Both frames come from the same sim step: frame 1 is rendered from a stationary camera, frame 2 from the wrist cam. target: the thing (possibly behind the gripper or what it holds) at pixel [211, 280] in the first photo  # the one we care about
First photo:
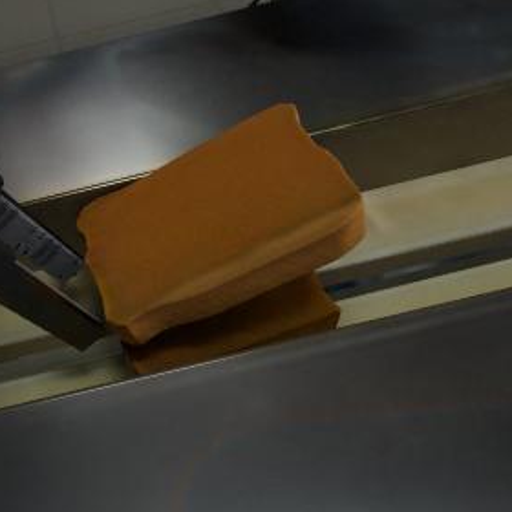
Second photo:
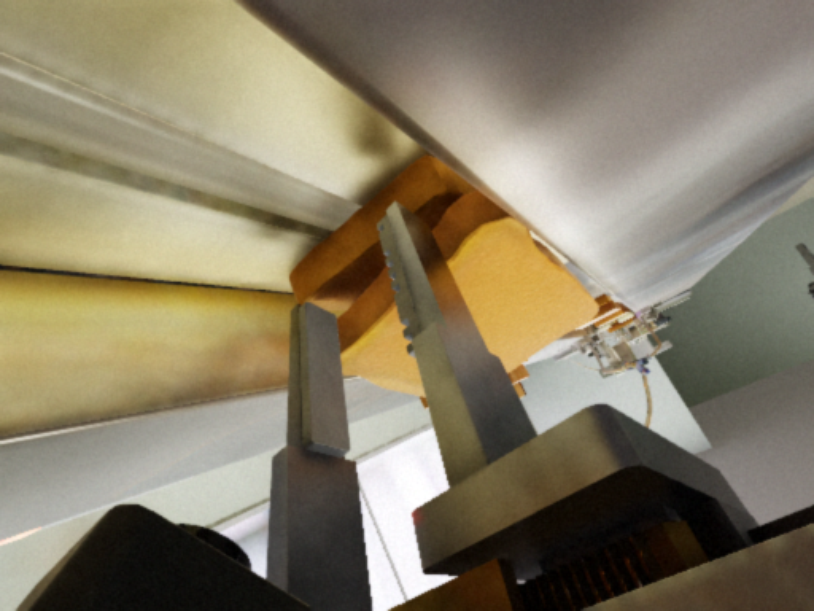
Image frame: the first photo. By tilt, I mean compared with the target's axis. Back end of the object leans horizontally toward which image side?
Left

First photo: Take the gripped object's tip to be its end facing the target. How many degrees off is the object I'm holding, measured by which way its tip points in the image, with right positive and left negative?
18°

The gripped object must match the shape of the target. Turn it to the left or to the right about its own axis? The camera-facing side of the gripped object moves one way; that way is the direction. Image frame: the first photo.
right

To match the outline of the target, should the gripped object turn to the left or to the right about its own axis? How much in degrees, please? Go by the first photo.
5° right

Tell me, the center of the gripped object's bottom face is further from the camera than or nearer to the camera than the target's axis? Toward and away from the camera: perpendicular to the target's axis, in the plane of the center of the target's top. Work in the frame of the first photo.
further

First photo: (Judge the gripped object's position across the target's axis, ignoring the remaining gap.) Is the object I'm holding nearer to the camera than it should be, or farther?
It's farther than it should be.

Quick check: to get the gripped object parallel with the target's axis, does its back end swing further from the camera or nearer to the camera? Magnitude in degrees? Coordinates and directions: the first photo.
1° nearer

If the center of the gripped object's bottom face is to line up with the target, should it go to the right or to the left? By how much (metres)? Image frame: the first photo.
0.000 m

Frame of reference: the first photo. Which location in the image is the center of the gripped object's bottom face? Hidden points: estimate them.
(210, 237)

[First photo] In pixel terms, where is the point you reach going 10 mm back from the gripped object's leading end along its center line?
(201, 217)

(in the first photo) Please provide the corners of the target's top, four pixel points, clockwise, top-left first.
(90, 253), (272, 198), (353, 313), (135, 382)

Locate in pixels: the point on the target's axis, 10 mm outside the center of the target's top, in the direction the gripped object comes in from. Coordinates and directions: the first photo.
(210, 262)

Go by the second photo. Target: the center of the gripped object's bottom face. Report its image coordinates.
(460, 307)

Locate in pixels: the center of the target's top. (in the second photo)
(427, 266)

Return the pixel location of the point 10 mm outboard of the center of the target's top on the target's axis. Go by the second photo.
(439, 289)

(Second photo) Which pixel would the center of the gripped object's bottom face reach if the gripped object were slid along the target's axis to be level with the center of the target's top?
(436, 262)

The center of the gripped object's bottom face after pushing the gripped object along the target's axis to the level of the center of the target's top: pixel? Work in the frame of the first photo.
(210, 274)

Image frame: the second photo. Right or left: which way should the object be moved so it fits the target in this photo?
left

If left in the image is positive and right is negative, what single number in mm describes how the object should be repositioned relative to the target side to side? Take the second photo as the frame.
+4 mm
